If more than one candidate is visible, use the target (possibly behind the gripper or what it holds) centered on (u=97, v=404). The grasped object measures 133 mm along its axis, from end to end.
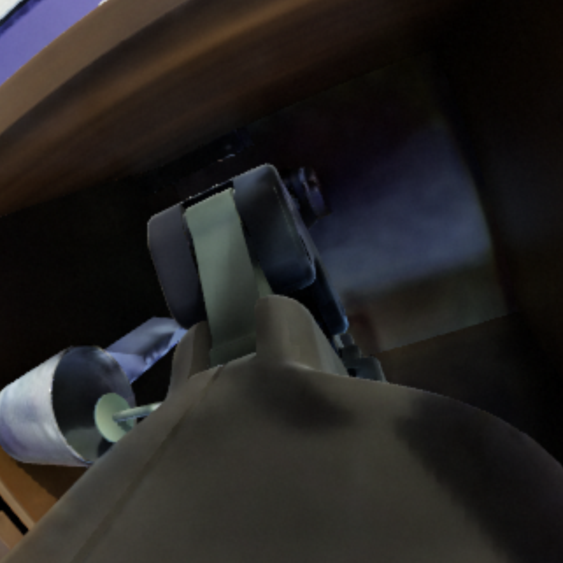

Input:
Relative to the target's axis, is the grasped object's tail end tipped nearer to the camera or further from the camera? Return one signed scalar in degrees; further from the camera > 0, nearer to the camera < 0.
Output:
-6
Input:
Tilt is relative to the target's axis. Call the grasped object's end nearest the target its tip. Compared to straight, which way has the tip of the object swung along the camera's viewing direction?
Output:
Away from the camera
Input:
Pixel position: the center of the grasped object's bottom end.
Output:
x=113, y=418
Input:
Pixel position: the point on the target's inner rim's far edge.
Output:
x=132, y=395
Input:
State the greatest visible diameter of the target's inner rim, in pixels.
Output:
119 px
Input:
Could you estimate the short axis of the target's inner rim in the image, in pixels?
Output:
80 px
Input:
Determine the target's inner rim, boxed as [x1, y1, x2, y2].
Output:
[52, 346, 135, 462]
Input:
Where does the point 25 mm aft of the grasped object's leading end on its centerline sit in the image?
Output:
x=146, y=410
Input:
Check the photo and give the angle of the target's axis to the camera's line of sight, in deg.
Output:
47 degrees
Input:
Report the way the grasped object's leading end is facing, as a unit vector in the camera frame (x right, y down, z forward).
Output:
[-0.82, 0.27, 0.50]
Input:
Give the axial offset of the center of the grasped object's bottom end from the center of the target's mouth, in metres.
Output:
0.0098 m
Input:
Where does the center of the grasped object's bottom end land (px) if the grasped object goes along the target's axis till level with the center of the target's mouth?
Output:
x=99, y=421
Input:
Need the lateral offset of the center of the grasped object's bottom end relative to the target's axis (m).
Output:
0.0093 m
